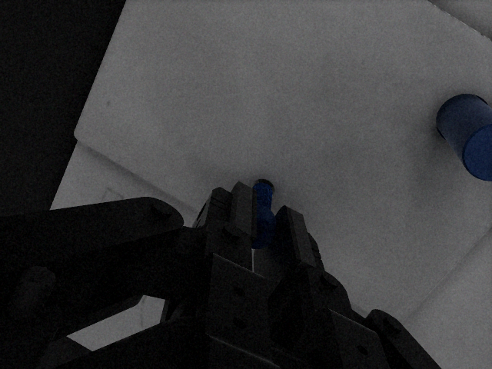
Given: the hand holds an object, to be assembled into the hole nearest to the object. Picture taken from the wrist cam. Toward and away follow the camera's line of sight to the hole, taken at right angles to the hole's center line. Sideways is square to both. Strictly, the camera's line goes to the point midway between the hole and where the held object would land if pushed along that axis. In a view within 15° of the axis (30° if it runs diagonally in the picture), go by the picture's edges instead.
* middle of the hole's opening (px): [262, 190]
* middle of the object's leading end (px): [261, 192]
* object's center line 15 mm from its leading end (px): [258, 212]
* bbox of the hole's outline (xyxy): [251, 179, 274, 201]
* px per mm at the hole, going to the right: 2.6
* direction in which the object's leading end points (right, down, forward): [0.10, -0.46, 0.88]
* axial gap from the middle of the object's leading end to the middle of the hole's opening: 1.6 mm
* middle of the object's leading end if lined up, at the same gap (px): [262, 191]
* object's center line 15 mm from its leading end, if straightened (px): [254, 208]
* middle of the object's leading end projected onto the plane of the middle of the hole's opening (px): [262, 190]

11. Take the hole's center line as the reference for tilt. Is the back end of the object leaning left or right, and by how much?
Right, 7°

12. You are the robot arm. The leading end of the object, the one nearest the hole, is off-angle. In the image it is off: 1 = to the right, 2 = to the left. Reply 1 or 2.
2

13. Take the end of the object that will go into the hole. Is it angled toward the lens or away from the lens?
Toward the lens
